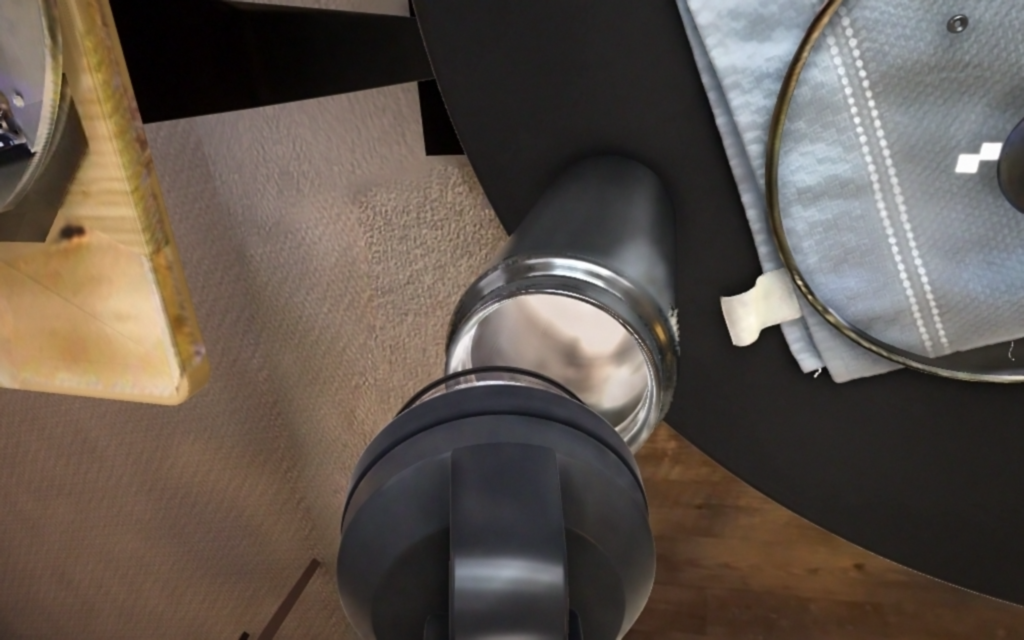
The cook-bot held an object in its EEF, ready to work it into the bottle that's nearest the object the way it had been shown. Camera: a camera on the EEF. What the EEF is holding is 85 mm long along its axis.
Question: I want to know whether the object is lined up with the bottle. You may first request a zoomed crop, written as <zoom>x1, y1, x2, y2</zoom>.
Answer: <zoom>180, 40, 780, 640</zoom>
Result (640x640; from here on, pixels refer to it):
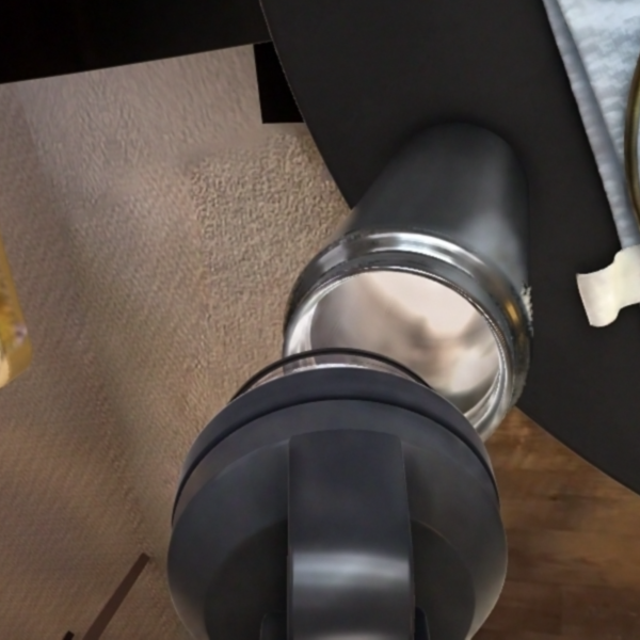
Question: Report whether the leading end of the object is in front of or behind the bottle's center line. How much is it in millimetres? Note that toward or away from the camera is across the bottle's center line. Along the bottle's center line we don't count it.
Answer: Behind, 11.1 mm
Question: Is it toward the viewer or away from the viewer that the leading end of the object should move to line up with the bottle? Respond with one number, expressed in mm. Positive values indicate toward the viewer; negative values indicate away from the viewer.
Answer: +11.1
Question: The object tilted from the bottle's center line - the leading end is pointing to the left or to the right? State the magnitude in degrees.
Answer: Left, 14°
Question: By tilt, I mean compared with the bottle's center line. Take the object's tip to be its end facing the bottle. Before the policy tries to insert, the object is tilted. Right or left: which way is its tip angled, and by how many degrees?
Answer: Left, 14 degrees
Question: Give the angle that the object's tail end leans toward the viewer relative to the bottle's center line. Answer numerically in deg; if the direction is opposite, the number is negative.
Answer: +6
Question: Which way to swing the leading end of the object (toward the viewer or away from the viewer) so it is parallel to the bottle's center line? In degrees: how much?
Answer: Toward, 6°
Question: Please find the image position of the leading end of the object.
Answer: (335, 452)
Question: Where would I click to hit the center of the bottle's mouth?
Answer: (393, 374)
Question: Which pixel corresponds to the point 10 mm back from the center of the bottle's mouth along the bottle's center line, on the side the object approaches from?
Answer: (387, 391)
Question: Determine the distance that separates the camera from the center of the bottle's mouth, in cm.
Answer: 21.3 cm
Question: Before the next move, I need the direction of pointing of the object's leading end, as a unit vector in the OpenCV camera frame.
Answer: [-0.05, -0.38, 0.92]
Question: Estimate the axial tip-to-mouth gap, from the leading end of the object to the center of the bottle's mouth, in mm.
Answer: 31.5 mm
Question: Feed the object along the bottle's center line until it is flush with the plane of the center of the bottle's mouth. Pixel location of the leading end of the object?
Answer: (359, 393)
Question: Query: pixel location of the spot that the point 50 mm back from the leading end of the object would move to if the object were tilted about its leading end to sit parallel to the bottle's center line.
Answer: (278, 592)
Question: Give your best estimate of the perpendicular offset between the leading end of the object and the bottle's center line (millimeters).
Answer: 13.7 mm
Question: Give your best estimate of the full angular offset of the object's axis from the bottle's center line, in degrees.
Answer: 16°
